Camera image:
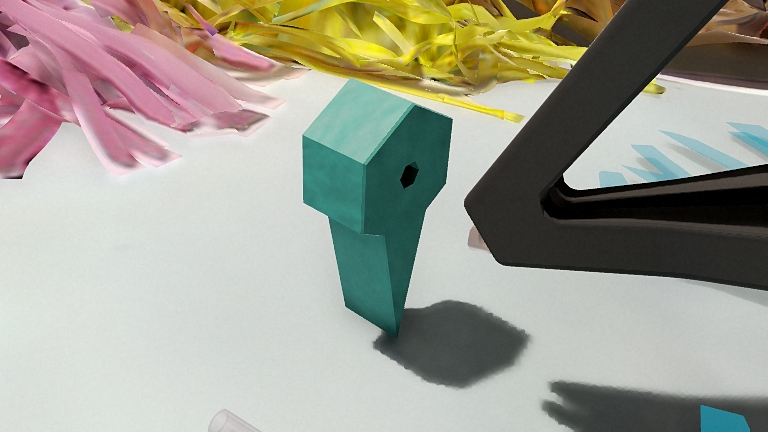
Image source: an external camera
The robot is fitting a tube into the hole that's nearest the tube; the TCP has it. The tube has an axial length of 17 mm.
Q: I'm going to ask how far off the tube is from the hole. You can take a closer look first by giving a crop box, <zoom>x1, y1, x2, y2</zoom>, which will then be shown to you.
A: <zoom>330, 100, 500, 270</zoom>
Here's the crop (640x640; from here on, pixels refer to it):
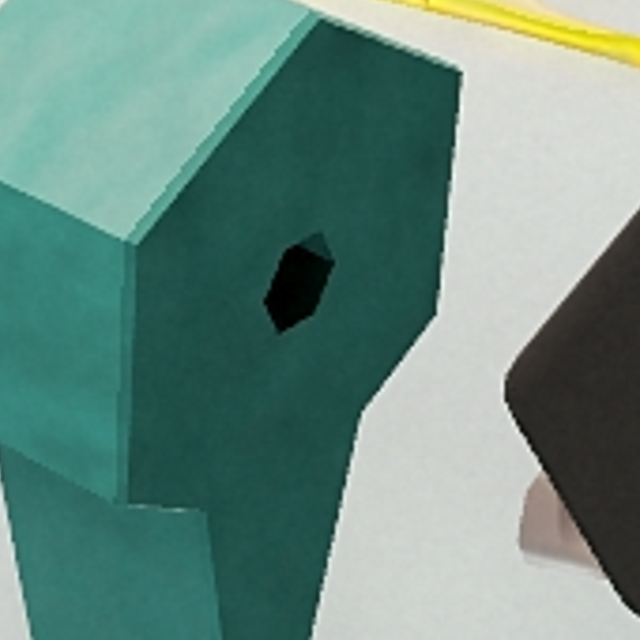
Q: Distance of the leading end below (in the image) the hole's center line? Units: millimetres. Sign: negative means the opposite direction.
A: 6
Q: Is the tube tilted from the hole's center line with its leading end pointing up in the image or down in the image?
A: down
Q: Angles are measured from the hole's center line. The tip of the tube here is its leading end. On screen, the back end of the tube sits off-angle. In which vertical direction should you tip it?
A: Down
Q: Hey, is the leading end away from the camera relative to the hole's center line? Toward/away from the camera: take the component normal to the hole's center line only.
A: yes
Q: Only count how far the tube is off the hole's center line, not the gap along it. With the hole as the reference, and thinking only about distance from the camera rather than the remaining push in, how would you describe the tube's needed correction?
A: Closer to the camera
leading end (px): [534, 516]
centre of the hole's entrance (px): [299, 282]
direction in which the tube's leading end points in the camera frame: [-0.90, -0.17, 0.41]
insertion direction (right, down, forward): [-0.76, -0.39, 0.52]
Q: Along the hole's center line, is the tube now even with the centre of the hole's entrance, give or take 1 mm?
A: no
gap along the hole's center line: 16 mm
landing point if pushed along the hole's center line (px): [287, 393]
